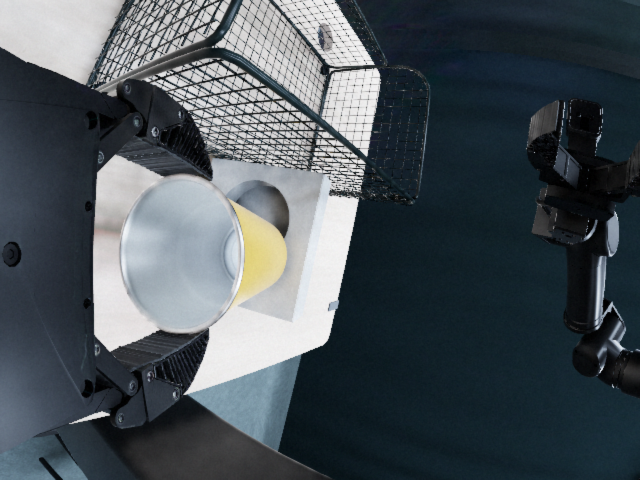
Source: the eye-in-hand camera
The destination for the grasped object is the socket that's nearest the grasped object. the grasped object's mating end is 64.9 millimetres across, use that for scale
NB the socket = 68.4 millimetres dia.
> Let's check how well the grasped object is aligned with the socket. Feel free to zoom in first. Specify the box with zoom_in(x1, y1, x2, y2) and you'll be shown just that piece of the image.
zoom_in(180, 130, 400, 350)
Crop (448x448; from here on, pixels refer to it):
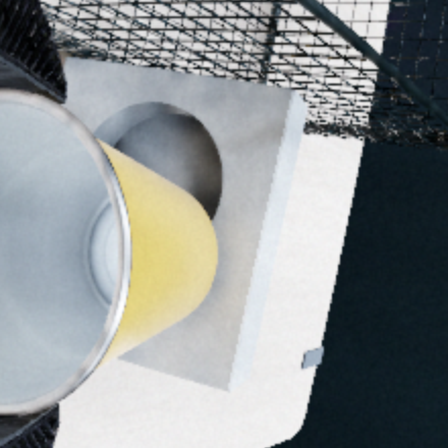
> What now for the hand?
Shift the grasped object 0.0295 m up in the image and 0.0073 m away from the camera. Then push it straight in.
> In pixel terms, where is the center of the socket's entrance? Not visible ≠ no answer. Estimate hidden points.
(145, 181)
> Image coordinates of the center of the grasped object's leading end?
(149, 253)
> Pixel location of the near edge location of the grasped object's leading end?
(217, 264)
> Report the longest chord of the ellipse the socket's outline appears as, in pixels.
162 px
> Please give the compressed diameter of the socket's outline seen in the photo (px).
146 px
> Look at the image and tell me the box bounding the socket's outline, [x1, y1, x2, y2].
[75, 102, 222, 263]
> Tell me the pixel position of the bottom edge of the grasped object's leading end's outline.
(141, 324)
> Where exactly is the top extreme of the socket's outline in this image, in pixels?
(157, 102)
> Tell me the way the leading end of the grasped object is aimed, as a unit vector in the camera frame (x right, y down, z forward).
[0.20, 0.05, 0.98]
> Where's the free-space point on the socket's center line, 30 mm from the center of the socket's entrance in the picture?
(114, 173)
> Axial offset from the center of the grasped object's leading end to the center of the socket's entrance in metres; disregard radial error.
0.0016 m
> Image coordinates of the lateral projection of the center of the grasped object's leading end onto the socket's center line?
(143, 181)
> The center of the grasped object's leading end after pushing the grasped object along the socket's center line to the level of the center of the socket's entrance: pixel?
(151, 253)
